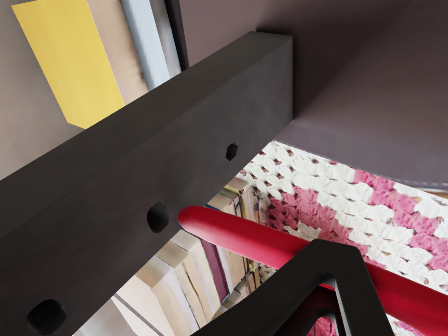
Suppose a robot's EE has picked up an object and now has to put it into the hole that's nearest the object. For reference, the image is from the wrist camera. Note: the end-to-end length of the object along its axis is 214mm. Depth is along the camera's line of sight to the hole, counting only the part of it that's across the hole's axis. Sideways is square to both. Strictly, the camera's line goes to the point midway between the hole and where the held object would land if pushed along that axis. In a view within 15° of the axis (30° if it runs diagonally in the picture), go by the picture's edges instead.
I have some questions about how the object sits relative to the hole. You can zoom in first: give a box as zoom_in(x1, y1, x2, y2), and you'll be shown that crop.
zoom_in(100, 100, 310, 310)
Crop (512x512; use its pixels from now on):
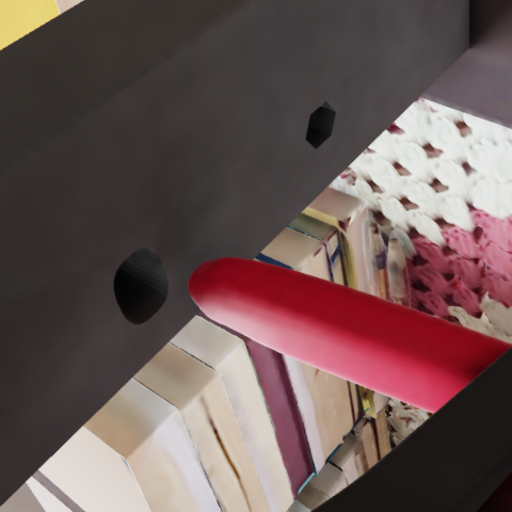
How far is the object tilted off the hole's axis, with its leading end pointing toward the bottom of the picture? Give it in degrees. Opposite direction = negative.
7
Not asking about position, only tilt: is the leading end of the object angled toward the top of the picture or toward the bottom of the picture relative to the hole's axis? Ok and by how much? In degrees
7 degrees down
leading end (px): x=196, y=278
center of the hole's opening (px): x=142, y=286
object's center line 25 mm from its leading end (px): x=303, y=319
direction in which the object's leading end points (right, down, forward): [-0.81, -0.20, 0.55]
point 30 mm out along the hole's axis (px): x=257, y=358
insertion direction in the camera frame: [-0.77, -0.33, 0.55]
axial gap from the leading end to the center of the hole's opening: 9.6 mm
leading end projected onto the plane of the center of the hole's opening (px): x=161, y=258
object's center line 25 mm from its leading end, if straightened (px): x=298, y=337
